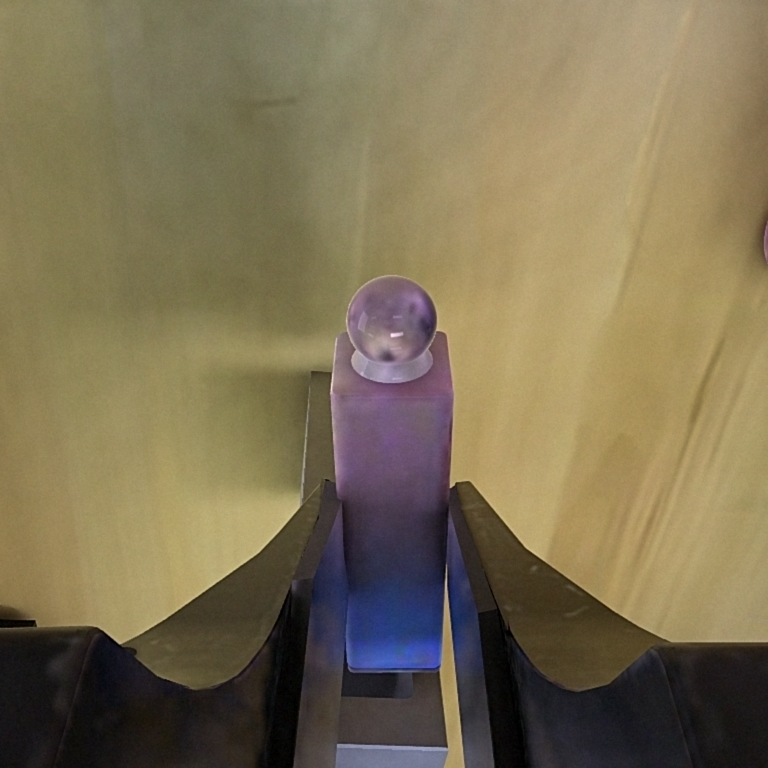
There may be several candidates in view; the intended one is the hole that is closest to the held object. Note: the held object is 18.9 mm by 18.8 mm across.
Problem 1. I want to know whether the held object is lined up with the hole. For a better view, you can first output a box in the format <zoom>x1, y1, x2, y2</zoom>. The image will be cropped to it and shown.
<zoom>180, 300, 590, 710</zoom>
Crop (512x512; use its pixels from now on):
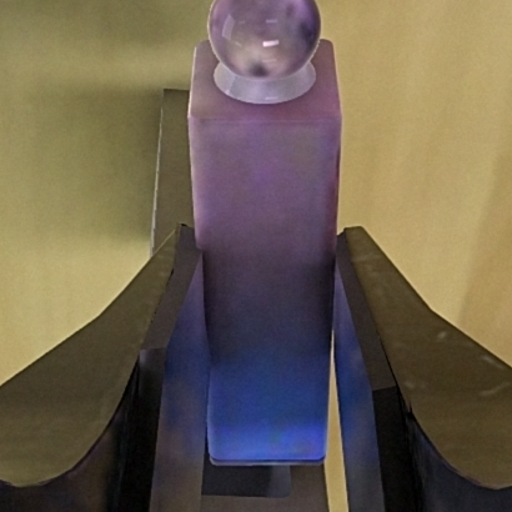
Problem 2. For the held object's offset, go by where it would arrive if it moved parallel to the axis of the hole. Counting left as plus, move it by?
5.0 mm
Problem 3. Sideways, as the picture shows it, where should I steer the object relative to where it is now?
Further left
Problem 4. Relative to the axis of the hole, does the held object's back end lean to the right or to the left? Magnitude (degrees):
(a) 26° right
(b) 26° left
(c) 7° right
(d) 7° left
d
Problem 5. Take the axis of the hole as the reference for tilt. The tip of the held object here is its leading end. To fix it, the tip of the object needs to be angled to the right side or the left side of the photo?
It needs to be angled to the left side.
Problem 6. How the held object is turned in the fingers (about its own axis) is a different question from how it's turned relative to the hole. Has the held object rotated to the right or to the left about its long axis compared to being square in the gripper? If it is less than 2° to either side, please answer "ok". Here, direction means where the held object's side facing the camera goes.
ok
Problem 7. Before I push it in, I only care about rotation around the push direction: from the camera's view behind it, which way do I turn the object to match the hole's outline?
Counterclockwise
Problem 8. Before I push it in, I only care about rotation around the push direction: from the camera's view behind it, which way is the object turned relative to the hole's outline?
Clockwise
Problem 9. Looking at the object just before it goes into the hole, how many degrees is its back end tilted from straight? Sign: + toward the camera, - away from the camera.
+2°
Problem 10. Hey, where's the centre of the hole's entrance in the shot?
x=232, y=446
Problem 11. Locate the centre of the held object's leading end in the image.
x=267, y=417
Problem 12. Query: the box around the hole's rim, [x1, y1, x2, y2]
[174, 397, 292, 498]
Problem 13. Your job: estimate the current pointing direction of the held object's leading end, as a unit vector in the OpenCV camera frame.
[0.01, 0.82, 0.58]
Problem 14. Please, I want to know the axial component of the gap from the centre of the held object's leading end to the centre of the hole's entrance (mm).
9.5
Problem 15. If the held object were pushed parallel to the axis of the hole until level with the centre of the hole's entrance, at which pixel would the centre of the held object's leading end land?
x=260, y=453
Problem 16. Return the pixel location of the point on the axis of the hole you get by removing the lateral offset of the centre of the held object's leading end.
x=238, y=410
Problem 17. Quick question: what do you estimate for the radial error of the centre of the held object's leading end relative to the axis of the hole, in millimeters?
5.0
